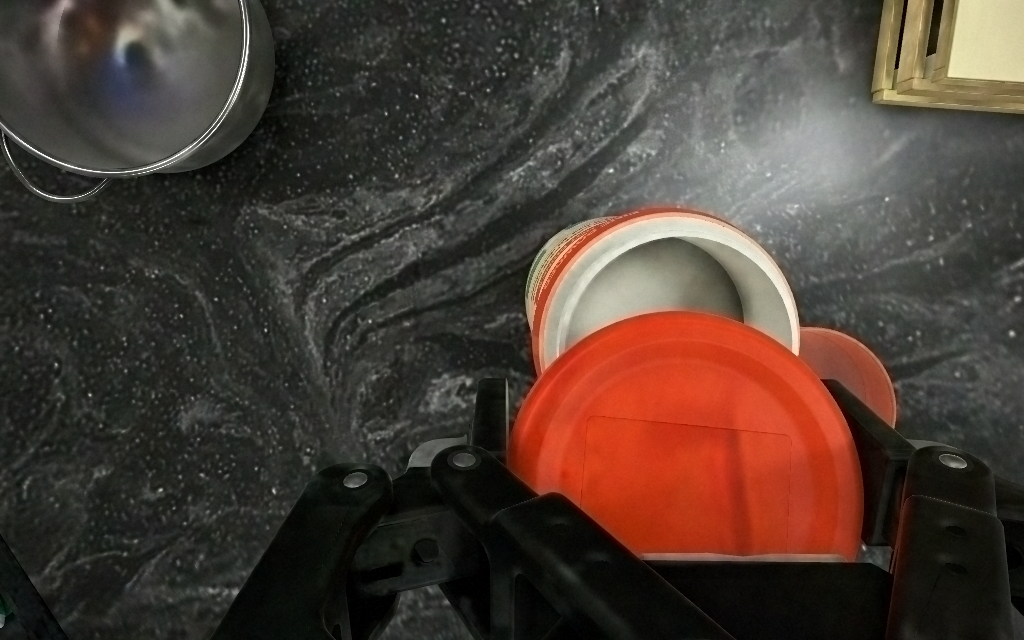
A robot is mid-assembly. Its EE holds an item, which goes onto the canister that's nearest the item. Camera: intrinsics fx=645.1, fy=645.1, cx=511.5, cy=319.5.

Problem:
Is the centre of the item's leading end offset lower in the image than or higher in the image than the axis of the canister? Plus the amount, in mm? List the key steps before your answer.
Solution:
Leading end at (670, 481), canister at (678, 351)
Gap along the axis ≈ 32.2 mm
Pushed straight on, it lands at (640, 436)
Its miss has a component of 84.9 px toward the bottom of the picture
Scale that way ≈ 3.62 px/mm
Offset = 84.9 / 3.62 = 23.5 mm
=> lower, 23.5 mm
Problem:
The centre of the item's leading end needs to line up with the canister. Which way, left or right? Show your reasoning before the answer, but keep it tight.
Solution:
Leading end at (670, 481), canister at (678, 351)
Gap along the axis ≈ 32.2 mm
Pushed straight on, it lands at (640, 436)
Its miss has a component of 35.6 px left
Scale that way ≈ 3.71 px/mm
Offset = 35.6 / 3.71 = 9.6 mm
=> right
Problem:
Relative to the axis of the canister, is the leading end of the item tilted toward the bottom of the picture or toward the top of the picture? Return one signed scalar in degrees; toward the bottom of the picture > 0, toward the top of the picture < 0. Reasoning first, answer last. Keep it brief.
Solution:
Leading end at (670, 481)
10 mm back along its center line: (681, 487)
If it were straight, that would be at (682, 500)
The difference has a component of 11.8 px toward the top of the picture
At about 4.62 px/mm, that's 11.8 / 4.62 = 2.6 mm
Its rear end leans asin(2.6 / 10) = 15° that way, so its leading end points toward the bottom of the picture
=> 15
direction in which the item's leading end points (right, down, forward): [0.02, 0.12, 0.99]
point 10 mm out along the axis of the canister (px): (689, 358)
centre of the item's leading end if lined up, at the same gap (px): (718, 378)
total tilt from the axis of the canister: 15°
